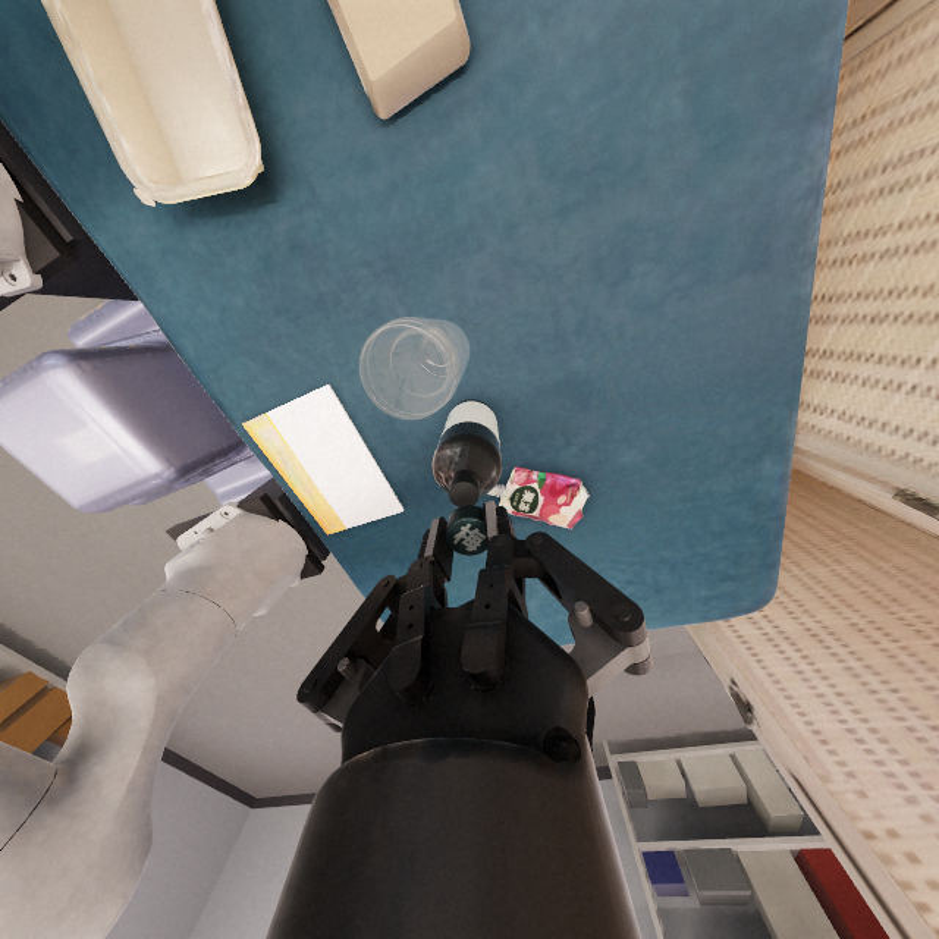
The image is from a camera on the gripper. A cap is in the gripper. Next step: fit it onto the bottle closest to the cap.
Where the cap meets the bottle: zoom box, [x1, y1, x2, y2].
[390, 440, 540, 590]
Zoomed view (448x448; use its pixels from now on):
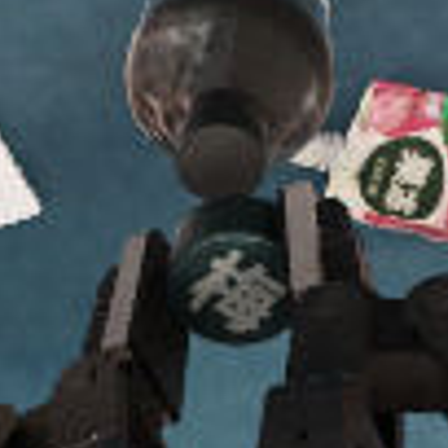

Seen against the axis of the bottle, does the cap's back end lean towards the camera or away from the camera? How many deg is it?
Towards, 2°
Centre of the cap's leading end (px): (238, 250)
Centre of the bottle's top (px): (220, 164)
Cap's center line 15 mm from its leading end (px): (236, 293)
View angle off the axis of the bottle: 32°
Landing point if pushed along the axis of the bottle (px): (244, 165)
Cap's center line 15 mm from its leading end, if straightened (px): (234, 295)
